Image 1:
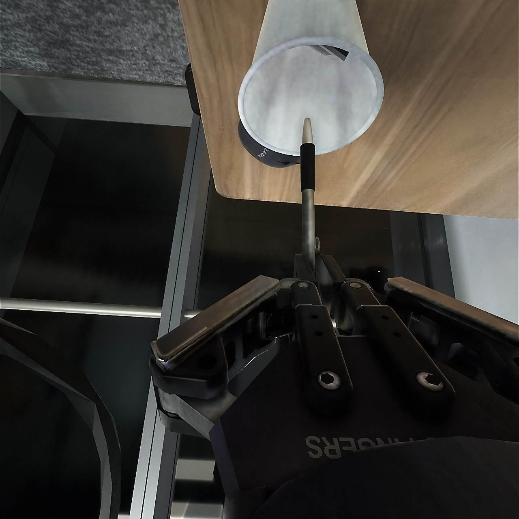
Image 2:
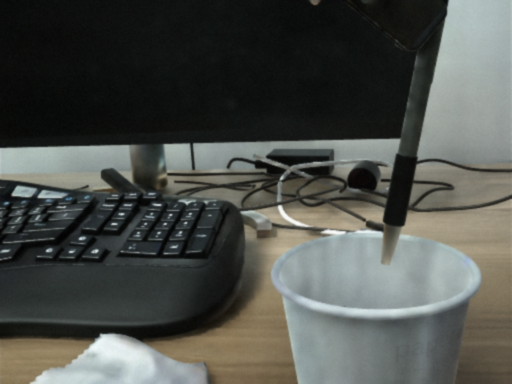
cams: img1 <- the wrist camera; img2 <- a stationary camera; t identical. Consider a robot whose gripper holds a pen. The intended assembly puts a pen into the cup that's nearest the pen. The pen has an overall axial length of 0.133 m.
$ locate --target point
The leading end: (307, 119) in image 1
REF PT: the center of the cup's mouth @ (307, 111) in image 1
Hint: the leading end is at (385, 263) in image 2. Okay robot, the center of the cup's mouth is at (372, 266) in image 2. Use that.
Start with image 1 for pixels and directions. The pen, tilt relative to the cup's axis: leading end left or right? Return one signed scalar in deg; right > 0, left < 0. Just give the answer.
-1
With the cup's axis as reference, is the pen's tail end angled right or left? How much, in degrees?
1 degree right
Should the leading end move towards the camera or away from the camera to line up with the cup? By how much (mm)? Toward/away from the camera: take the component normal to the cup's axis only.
5.5 mm towards
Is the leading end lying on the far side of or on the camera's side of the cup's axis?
Far side
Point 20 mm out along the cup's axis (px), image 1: (307, 137)
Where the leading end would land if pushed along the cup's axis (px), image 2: (385, 265)
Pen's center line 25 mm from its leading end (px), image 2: (396, 208)
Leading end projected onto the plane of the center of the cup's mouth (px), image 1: (307, 118)
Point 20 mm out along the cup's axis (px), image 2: (372, 223)
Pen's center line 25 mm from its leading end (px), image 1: (307, 155)
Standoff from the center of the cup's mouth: 1.1 mm
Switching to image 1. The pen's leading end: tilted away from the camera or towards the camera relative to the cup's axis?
Towards
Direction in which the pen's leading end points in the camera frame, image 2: [-0.13, 0.96, 0.24]
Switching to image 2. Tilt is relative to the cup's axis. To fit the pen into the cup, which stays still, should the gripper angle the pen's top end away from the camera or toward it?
Angle the top end 4 degrees toward the camera.
